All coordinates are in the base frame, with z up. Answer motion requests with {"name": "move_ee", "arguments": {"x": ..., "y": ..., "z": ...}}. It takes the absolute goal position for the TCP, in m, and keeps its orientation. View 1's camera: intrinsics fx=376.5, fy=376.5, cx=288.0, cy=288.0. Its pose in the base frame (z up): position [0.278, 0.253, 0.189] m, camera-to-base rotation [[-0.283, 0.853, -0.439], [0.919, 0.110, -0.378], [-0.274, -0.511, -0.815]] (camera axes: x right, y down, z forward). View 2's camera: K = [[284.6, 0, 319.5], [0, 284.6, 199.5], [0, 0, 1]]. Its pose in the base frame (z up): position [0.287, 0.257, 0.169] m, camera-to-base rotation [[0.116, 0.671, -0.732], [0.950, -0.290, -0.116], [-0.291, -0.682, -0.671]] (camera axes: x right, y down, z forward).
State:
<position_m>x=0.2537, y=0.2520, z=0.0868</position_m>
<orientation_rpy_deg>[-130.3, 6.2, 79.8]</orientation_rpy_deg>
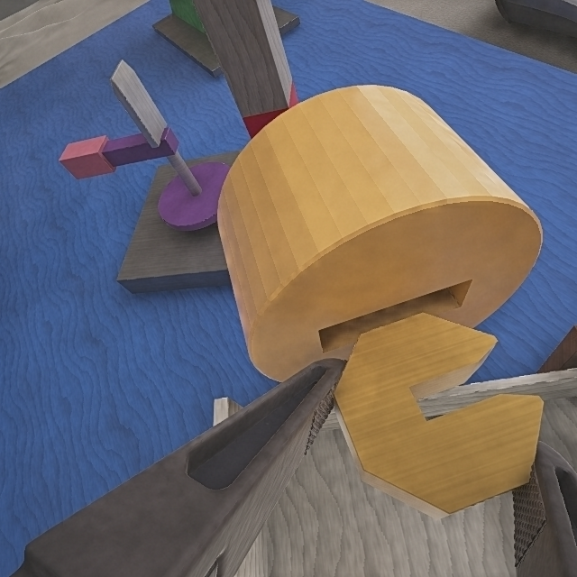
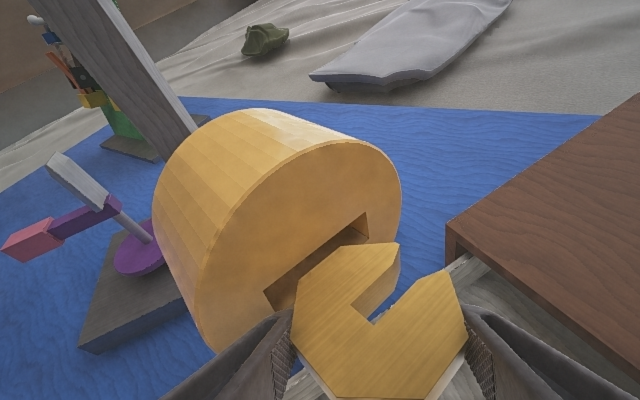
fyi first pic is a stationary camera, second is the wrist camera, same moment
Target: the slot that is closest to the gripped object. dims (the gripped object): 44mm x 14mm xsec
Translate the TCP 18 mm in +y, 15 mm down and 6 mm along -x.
{"name": "move_ee", "arguments": {"x": 0.2477, "y": 0.2700, "z": 0.0718}}
